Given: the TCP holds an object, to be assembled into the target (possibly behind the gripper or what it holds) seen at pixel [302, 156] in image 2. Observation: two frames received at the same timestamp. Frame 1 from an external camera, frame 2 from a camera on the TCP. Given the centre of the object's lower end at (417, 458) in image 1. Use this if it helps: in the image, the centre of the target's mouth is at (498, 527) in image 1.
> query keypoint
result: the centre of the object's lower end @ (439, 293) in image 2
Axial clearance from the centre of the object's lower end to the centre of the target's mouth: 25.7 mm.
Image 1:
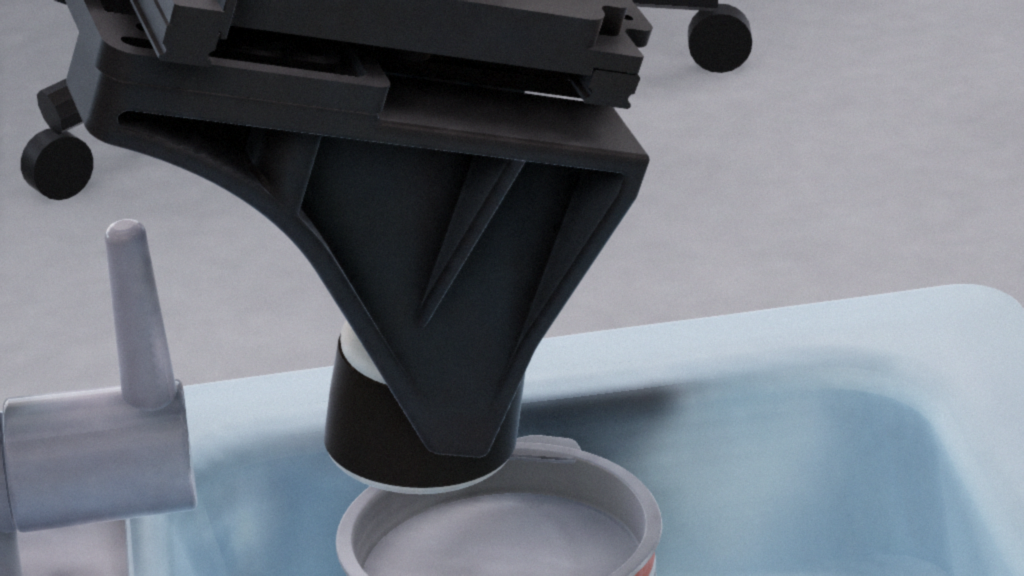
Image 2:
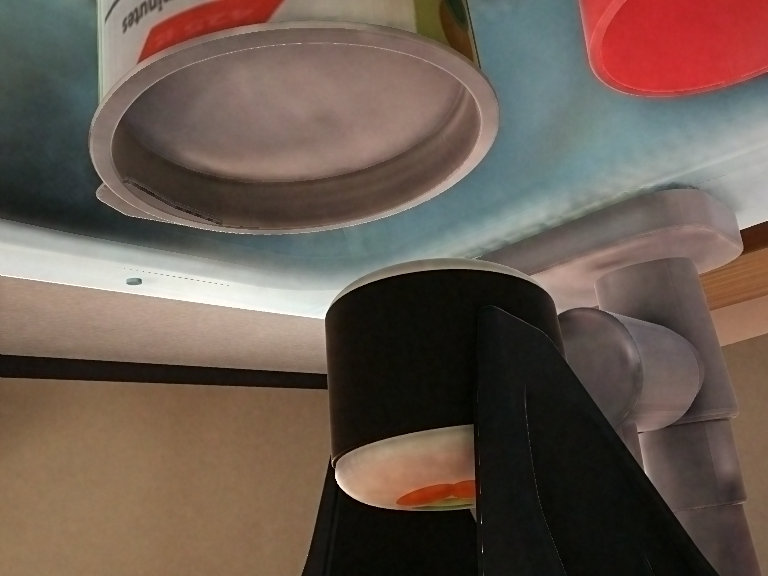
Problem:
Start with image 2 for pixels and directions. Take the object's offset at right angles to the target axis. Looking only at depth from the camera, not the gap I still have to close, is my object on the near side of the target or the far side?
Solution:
It's on the far side.
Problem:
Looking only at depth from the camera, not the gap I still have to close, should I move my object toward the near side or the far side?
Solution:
Toward the near side.
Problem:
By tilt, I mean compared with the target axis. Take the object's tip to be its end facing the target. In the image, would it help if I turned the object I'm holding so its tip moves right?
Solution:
No
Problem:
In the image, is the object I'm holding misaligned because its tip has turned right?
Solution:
Yes
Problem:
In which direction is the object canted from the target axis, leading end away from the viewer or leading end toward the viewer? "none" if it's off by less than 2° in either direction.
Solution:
away
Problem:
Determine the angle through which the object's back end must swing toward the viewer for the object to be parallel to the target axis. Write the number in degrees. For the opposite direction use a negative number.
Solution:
-11
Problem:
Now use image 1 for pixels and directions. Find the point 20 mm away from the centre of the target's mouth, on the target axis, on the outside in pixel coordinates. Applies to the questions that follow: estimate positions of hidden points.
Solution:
(491, 443)
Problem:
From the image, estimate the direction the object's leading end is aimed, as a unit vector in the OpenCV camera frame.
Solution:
[-0.11, 0.85, 0.52]
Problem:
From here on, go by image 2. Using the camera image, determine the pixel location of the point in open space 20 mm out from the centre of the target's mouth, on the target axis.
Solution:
(315, 268)
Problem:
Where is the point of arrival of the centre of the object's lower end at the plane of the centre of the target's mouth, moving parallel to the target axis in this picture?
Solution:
(415, 154)
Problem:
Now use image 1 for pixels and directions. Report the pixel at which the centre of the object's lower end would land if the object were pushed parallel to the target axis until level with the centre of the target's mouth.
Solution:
(427, 568)
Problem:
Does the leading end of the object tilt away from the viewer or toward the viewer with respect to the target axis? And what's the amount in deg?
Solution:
away, 4°
